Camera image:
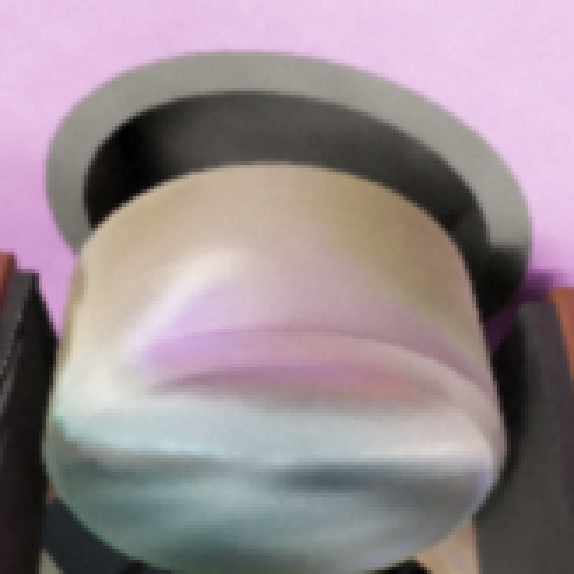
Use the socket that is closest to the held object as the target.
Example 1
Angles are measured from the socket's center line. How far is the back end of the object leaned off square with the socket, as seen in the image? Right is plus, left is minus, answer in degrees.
8.8°
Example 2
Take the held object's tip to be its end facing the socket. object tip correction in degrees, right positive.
8.8
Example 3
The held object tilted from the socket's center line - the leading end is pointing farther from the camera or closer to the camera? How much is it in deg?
farther, 12.4 degrees
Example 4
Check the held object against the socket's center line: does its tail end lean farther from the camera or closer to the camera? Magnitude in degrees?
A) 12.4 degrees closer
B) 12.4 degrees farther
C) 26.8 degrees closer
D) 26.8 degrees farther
A
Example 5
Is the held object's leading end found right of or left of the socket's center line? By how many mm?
right, 0.4 mm
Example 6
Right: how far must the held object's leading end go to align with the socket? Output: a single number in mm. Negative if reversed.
-0.4
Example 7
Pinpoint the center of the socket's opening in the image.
[282, 245]
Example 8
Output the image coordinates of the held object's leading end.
[270, 329]
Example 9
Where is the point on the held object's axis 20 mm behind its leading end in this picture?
[274, 477]
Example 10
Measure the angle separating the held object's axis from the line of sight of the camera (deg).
49.2 degrees
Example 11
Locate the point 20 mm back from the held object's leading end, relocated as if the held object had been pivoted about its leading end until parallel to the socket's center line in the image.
[240, 490]
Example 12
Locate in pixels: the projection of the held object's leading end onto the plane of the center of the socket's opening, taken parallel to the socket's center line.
[283, 262]
